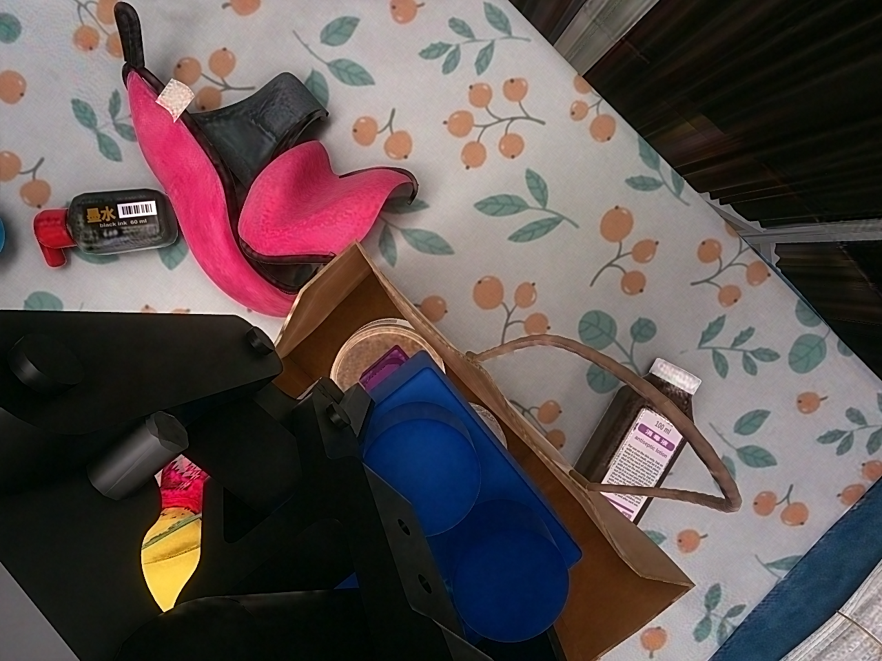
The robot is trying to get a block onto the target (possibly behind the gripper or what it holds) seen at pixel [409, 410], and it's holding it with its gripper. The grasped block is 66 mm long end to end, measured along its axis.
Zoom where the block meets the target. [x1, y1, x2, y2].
[160, 211, 610, 661]
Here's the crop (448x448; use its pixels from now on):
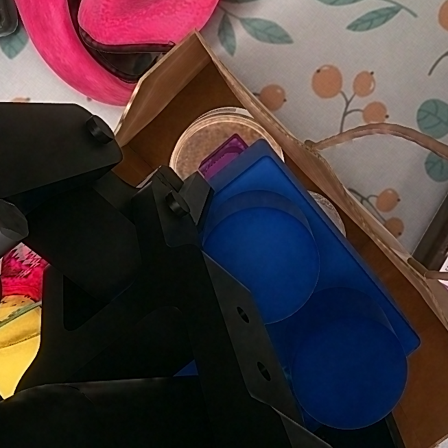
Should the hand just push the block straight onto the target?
Not yet. Move the block 15.2 mm down in the image. Then guide it straight on.
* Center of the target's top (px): [248, 198]
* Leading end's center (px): [247, 278]
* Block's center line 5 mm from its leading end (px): [247, 284]
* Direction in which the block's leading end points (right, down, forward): [-0.07, -0.08, 0.99]
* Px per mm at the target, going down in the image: 1.7
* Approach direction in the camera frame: [-0.05, -0.11, 0.99]
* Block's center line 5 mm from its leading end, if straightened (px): [247, 284]
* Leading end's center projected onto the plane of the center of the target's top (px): [249, 173]
